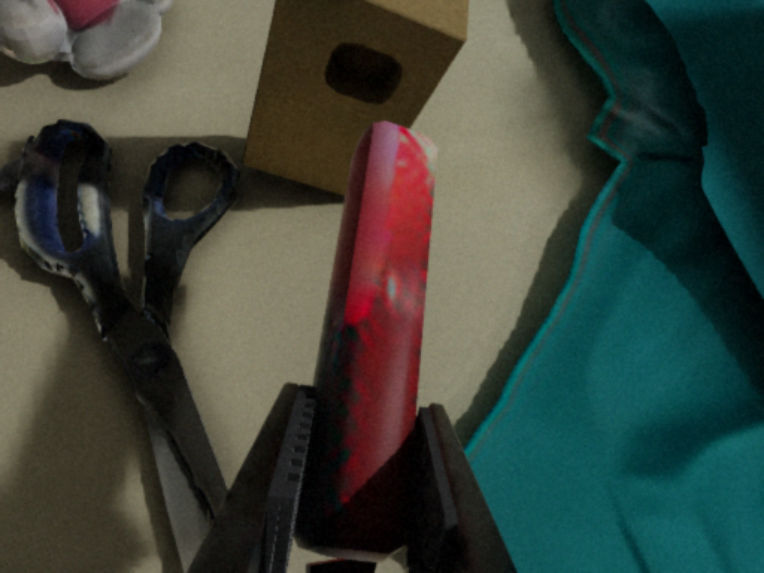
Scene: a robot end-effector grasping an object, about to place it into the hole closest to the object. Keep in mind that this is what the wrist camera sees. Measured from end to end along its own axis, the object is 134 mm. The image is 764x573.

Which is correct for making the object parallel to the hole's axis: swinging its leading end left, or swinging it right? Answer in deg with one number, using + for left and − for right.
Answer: 0

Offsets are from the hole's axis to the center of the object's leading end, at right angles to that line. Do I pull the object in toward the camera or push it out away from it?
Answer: Push it out away from the camera, 6.4 mm.

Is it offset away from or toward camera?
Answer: Toward

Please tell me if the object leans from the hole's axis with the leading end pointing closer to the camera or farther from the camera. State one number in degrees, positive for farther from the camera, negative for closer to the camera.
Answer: 1

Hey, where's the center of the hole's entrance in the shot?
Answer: (363, 75)

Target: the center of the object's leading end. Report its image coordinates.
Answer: (396, 142)

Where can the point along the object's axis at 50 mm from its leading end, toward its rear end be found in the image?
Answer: (375, 305)

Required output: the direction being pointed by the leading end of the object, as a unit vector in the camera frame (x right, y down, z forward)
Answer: [0.11, -0.89, 0.44]

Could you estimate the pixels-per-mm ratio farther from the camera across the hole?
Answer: 2.5

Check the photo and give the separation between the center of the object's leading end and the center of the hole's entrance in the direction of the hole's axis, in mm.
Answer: 29.8 mm

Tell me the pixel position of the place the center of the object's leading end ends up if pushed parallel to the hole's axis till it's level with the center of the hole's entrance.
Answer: (405, 65)

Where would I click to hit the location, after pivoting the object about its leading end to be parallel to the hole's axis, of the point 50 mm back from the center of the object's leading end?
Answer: (377, 307)
